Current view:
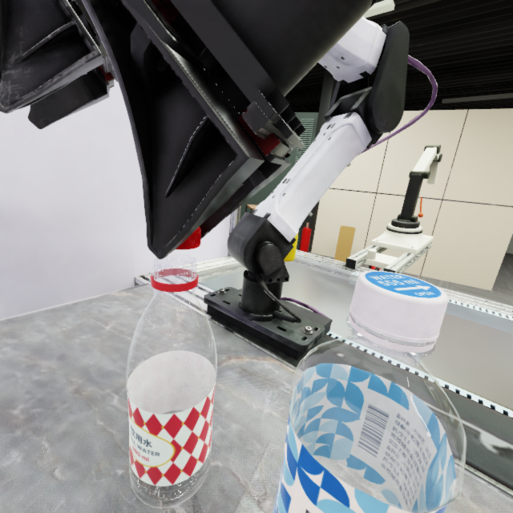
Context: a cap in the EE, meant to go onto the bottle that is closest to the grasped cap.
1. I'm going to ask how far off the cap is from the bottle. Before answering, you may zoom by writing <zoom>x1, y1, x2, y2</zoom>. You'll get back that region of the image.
<zoom>100, 200, 200, 300</zoom>
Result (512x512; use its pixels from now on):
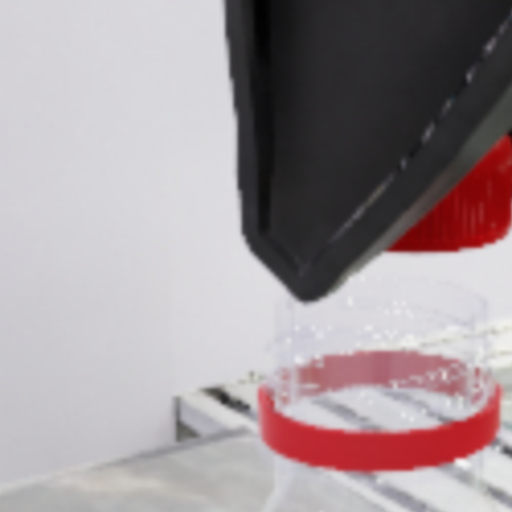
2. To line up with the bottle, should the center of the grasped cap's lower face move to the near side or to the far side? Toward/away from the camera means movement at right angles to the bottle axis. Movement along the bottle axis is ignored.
near side
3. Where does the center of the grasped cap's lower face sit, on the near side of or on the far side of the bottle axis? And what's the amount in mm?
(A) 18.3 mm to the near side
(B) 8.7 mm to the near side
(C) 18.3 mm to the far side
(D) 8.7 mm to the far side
D
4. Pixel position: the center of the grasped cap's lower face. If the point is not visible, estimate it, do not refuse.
(393, 216)
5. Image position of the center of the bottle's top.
(384, 303)
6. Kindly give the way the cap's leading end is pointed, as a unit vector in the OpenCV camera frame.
[-0.15, 0.94, 0.31]
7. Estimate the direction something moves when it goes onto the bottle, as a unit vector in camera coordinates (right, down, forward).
[-0.10, 0.96, 0.27]
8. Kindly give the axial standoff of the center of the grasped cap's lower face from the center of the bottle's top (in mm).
8.4
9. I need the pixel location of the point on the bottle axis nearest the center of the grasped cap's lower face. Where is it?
(385, 233)
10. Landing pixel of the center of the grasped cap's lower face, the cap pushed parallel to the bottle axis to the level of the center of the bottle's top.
(392, 282)
